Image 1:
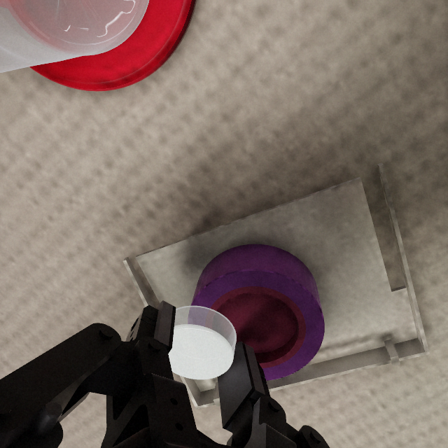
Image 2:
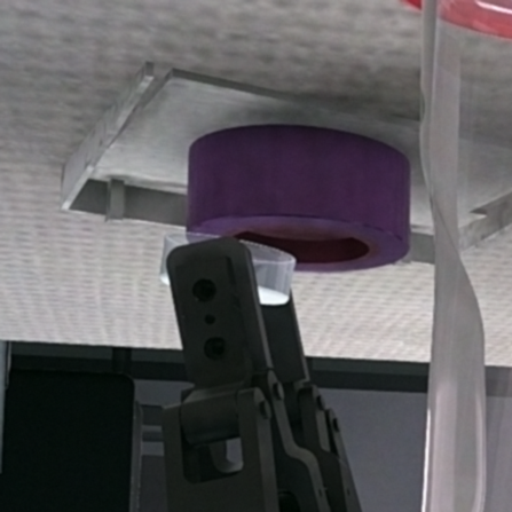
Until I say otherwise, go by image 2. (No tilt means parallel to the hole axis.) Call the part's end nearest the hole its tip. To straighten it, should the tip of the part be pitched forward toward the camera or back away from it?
The tip should be pitched back away from the camera.
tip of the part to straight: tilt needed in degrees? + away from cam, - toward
+6°
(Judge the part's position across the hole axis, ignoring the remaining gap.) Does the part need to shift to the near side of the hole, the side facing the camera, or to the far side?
far
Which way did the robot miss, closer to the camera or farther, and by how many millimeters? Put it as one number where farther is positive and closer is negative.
-19 mm
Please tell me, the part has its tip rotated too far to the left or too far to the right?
Too far to the right.
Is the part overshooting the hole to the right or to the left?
left
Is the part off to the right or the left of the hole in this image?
The left
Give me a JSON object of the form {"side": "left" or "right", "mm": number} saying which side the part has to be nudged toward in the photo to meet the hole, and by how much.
{"side": "right", "mm": 20}
